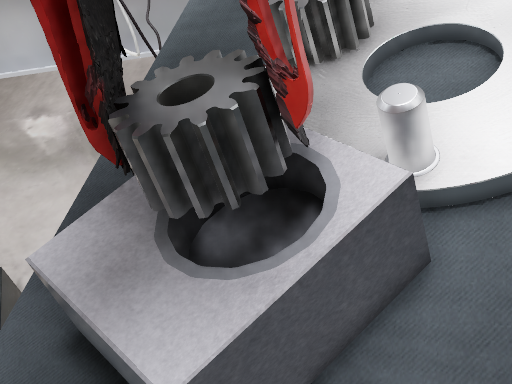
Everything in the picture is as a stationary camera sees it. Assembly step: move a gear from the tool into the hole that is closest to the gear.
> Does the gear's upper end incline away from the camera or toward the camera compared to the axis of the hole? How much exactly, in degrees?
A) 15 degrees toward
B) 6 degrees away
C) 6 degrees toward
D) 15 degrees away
B
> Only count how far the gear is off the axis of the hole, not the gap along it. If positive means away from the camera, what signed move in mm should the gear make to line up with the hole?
-10.5 mm
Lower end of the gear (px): (218, 170)
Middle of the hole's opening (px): (244, 204)
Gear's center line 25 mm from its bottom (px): (186, 91)
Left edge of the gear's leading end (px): (145, 199)
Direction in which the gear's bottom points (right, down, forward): [0.29, 0.78, 0.55]
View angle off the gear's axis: 59 degrees
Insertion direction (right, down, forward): [0.29, 0.72, 0.63]
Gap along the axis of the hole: 6.3 mm
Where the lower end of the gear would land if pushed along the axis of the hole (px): (225, 186)
